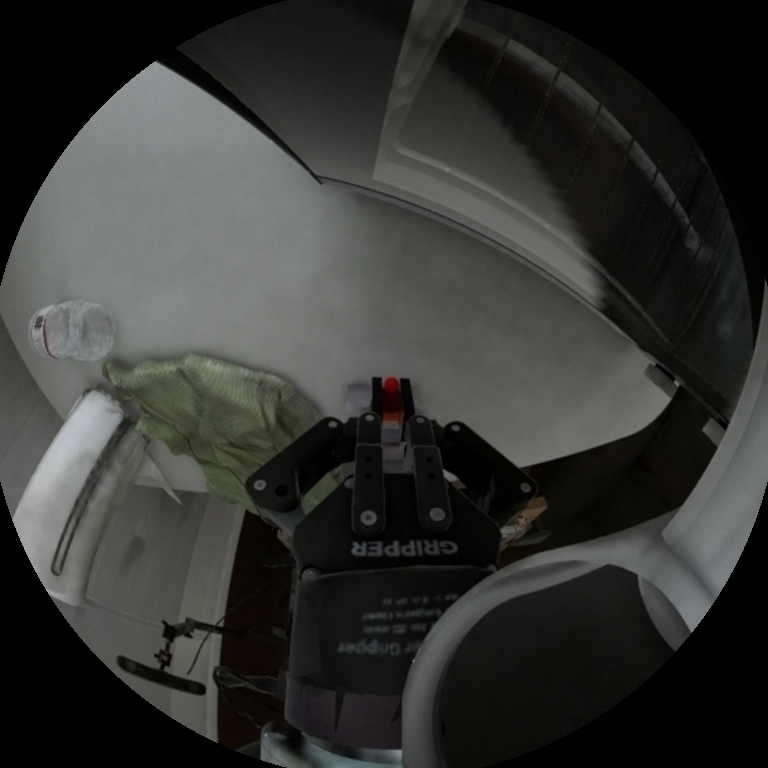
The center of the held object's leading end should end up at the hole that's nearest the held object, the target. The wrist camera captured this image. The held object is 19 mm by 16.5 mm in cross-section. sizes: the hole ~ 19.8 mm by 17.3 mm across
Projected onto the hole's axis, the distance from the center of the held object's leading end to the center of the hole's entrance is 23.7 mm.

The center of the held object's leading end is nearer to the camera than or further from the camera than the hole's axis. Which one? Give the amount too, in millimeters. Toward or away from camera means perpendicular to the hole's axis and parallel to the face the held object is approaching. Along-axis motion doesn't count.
Further, 0.2 mm
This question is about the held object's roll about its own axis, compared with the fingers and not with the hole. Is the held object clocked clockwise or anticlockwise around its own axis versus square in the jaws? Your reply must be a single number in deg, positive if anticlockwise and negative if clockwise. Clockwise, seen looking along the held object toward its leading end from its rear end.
+2
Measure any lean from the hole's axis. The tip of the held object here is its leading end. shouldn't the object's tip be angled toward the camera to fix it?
no
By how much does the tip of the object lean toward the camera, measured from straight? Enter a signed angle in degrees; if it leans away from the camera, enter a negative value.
4°
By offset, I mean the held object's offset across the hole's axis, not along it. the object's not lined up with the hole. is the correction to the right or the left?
to the right
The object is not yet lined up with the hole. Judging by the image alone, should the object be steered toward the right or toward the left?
Toward the right
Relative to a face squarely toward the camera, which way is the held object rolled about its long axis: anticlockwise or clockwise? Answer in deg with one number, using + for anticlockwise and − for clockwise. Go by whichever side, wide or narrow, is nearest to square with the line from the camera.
+7
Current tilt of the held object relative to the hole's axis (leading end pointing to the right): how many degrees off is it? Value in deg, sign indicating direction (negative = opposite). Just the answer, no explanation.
0
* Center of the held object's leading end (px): (388, 415)
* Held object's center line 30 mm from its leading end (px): (392, 379)
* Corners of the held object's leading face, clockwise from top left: (375, 407), (400, 408), (402, 423), (375, 422)
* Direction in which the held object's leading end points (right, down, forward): [-0.07, 0.82, 0.57]
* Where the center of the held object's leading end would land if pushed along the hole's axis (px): (386, 436)
